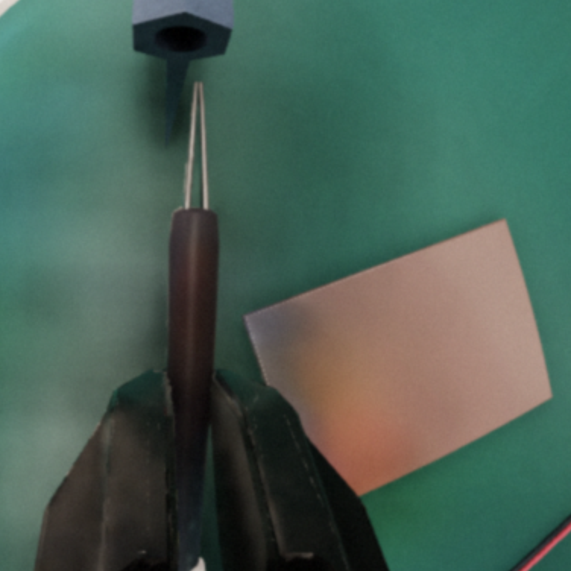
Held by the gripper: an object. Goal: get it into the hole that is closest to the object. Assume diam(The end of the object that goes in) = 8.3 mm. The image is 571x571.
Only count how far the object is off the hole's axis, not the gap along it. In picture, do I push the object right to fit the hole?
No
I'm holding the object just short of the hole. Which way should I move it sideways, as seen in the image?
Left.
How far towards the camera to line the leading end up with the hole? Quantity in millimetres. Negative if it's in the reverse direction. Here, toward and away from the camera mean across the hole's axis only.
5
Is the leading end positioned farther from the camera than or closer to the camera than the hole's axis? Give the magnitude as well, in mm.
5 mm farther
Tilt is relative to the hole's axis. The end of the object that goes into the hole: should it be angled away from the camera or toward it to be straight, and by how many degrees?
Away from the camera, 14°
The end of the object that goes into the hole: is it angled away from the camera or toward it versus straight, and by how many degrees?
Toward the camera, 14°
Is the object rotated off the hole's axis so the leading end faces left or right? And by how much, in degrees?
1° right
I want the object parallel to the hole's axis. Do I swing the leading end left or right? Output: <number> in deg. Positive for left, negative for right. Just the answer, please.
1
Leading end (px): [198, 81]
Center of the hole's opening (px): [181, 39]
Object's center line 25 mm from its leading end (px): [194, 225]
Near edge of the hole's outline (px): [180, 26]
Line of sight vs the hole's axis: 61°
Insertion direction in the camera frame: [0.02, -1.00, -0.02]
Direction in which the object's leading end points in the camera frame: [0.02, -0.96, -0.26]
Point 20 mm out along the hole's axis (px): [179, 151]
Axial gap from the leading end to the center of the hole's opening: 6 mm
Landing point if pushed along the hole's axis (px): [198, 54]
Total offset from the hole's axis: 6 mm
